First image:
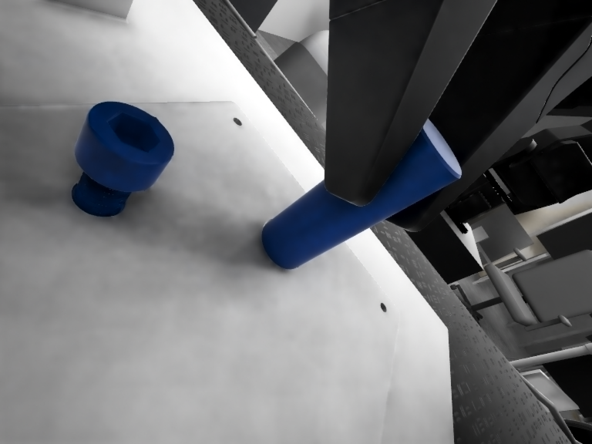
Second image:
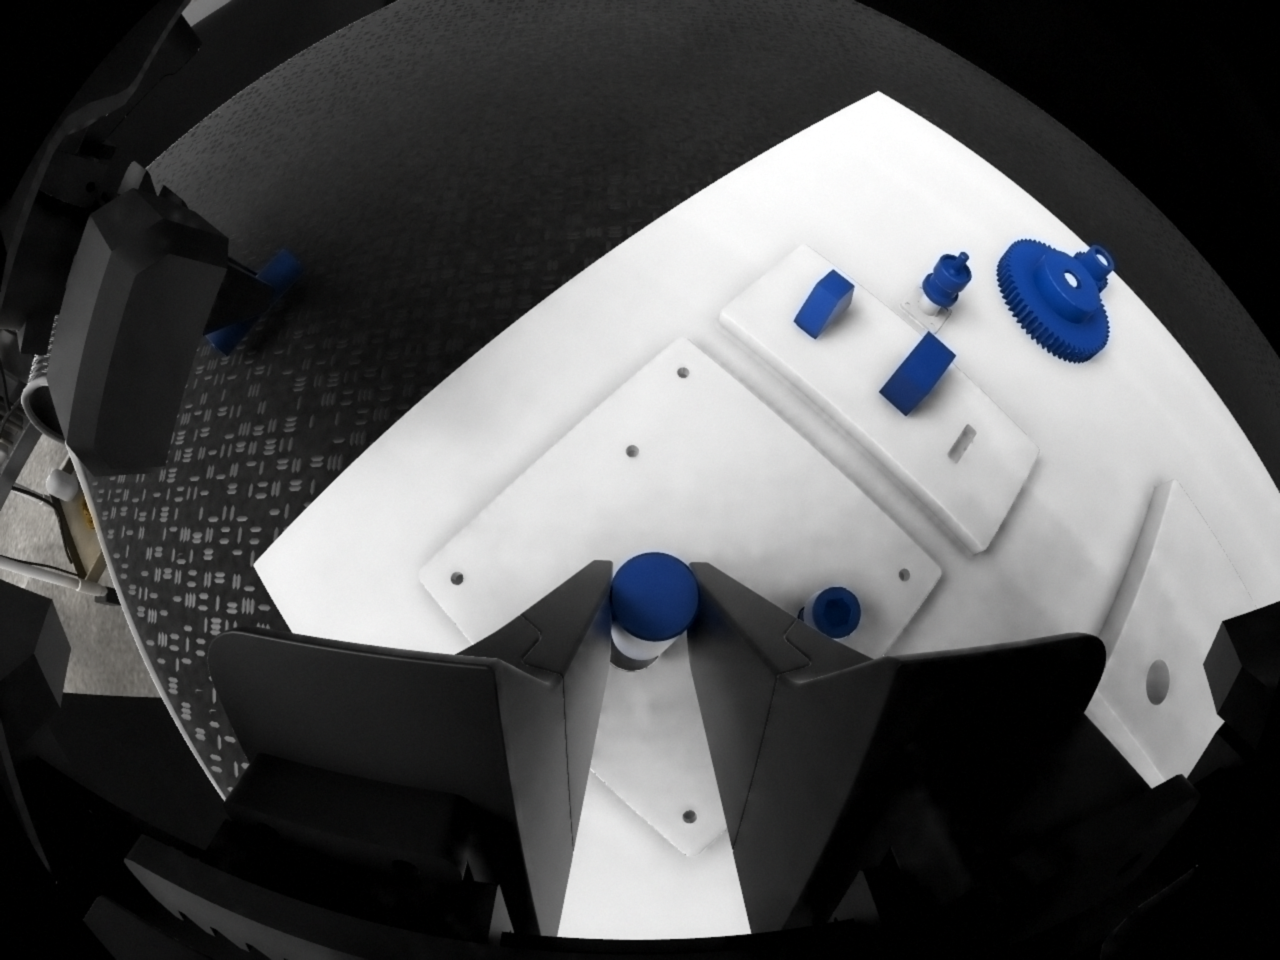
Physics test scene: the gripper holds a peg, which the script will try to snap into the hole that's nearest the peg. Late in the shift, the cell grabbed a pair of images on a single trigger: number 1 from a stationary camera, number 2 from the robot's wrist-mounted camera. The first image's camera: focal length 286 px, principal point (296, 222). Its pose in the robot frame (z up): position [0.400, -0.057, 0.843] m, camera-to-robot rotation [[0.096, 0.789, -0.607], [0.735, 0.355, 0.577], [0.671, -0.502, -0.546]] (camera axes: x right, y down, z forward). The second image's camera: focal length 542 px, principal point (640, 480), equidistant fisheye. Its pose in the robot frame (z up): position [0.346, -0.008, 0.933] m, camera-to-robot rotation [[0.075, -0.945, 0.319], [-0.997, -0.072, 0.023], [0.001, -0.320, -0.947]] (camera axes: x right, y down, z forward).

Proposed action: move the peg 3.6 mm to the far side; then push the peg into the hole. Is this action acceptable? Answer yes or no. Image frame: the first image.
No. Swing the peg's back end 5 degrees to the far side, pivoting on its leading end. Then make that move, and push it straight in.
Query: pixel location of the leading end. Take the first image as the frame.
(282, 244)
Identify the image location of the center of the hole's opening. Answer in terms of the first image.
(284, 242)
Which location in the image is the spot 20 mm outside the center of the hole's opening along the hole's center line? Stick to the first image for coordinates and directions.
(332, 209)
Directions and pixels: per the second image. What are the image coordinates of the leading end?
(641, 630)
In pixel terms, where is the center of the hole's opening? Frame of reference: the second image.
(631, 639)
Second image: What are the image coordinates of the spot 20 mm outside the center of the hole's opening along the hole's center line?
(630, 636)
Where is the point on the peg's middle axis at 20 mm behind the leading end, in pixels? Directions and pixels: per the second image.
(646, 619)
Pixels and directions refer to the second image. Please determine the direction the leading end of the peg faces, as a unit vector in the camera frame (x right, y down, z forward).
[-0.04, 0.39, 0.92]
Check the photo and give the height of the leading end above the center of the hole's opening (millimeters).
1.6
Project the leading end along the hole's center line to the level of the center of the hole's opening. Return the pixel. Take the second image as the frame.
(641, 630)
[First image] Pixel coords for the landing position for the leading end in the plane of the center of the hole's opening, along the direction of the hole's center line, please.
(279, 247)
